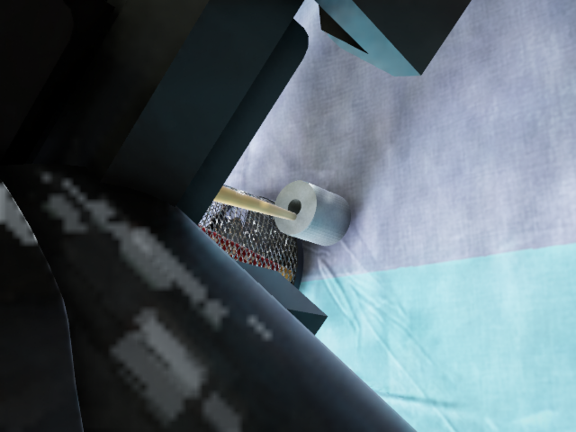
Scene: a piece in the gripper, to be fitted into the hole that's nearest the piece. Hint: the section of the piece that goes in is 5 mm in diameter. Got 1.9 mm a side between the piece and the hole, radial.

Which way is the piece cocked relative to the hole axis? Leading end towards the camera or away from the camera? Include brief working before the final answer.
If it were straight, the piece would be seen about 42° from end-on
It's seen about 26° from end-on
Its back end leans 42 - 26 = 16° towards the camera, so its leading end points away from the camera
Answer: Away
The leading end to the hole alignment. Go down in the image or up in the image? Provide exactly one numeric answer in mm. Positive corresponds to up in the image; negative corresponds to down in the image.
4.5
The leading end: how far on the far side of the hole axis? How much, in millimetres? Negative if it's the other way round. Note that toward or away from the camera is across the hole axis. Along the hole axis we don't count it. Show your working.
Leading end at x=293, y=216, hole at x=294, y=207
Gap along the axis ≈ 4.9 mm
Pushed straight in, it lands at x=300, y=219
Its miss has a component of 9.2 px towards the camera
Scale that way ≈ 1.48 px/mm
Offset = 9.2 / 1.48 = 6.2 mm
Answer: -6.2
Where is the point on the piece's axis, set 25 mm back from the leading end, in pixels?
x=271, y=209
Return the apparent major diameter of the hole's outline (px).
18
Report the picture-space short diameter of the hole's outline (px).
13
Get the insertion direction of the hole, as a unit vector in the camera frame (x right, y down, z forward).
[0.64, 0.22, 0.74]
